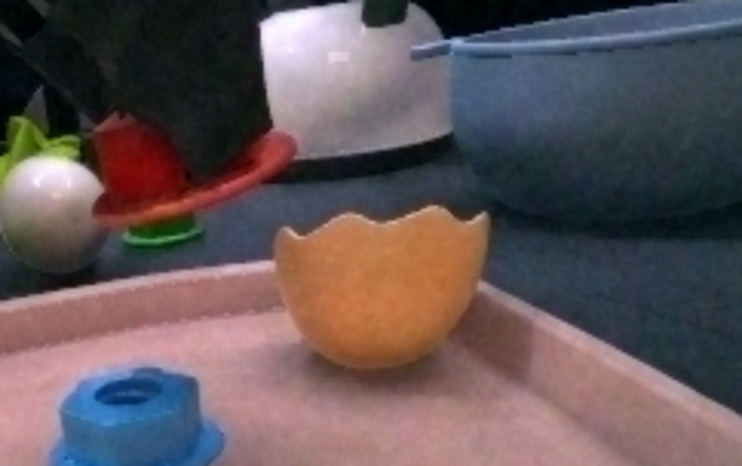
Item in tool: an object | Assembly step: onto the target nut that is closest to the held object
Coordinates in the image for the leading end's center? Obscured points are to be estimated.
[193, 186]
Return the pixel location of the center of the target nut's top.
[128, 391]
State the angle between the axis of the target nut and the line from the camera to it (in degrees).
68°
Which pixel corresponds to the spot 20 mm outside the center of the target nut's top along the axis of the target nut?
[114, 280]
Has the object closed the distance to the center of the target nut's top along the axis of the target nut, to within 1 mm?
No
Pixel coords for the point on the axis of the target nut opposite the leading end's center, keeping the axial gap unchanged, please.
[103, 202]
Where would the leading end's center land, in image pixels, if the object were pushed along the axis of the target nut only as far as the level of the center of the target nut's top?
[206, 373]
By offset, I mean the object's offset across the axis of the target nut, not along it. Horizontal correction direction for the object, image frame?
left
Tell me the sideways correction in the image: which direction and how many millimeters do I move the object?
Left, 14.7 mm
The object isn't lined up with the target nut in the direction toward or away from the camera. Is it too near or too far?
Too far
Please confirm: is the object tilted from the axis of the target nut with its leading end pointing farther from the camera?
Yes
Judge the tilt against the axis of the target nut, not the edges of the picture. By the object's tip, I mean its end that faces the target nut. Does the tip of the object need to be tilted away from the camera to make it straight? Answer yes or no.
no
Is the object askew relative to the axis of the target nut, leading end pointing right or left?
Right
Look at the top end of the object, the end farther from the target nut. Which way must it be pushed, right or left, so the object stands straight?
Right
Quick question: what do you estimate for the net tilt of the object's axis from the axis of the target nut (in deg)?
11°
